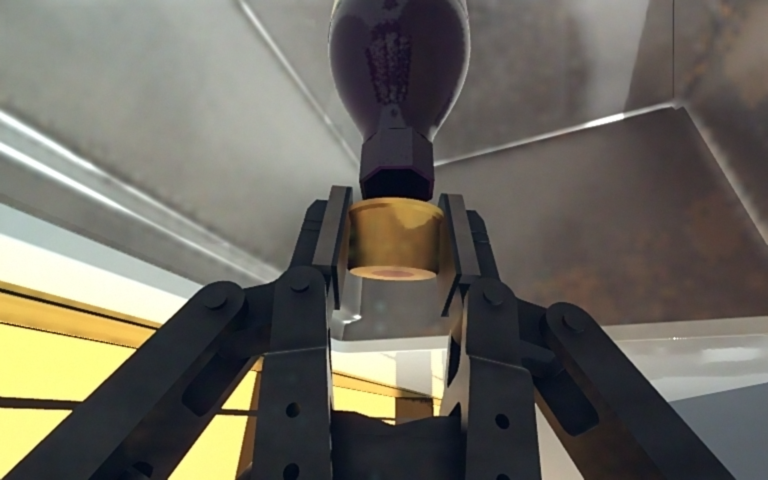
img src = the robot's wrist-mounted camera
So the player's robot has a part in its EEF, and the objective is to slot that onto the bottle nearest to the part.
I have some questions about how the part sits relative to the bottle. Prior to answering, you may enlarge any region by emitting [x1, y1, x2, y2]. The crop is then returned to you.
[320, 140, 480, 300]
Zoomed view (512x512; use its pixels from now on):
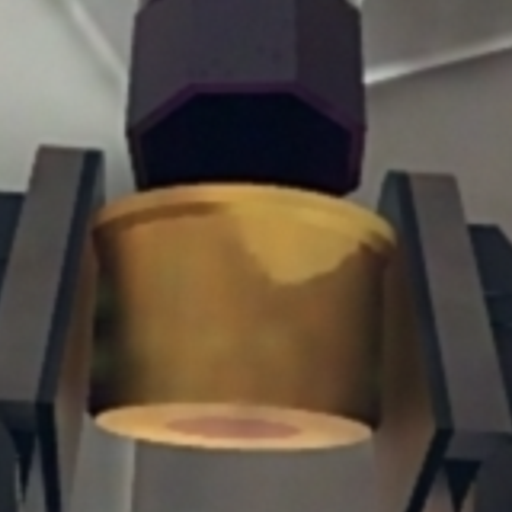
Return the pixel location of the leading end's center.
[240, 243]
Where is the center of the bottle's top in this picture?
[246, 161]
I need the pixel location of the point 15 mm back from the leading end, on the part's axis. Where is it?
[234, 381]
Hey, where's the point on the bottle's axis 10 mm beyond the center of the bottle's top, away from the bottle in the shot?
[245, 241]
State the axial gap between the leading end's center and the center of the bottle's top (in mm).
6.4 mm
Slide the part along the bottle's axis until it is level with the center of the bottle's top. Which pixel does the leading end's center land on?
[241, 194]
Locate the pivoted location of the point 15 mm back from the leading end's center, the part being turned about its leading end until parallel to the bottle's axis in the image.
[238, 369]
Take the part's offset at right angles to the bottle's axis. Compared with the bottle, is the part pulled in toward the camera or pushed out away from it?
Pushed out
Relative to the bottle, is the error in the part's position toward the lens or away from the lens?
Away from the lens
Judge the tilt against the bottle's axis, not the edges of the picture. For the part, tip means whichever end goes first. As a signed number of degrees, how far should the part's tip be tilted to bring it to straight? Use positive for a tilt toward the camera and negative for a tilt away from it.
-14°
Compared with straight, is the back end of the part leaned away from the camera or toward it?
Away from the camera
